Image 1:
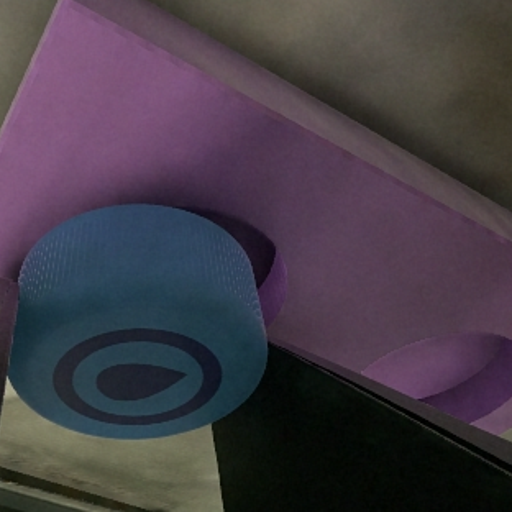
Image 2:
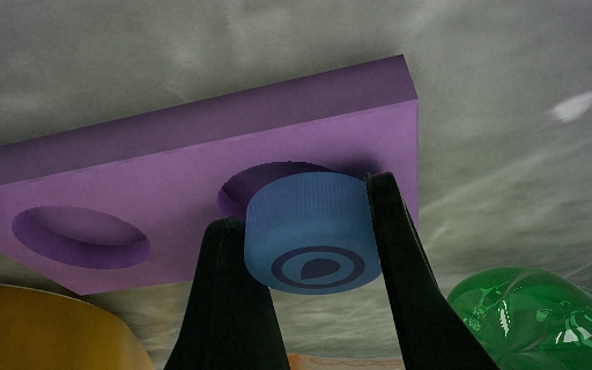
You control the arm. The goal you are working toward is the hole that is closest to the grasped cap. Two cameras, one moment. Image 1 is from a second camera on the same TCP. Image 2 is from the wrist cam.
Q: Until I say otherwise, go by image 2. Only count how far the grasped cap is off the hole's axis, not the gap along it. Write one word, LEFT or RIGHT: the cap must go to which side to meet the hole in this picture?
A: LEFT
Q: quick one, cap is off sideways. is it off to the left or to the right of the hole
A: to the right
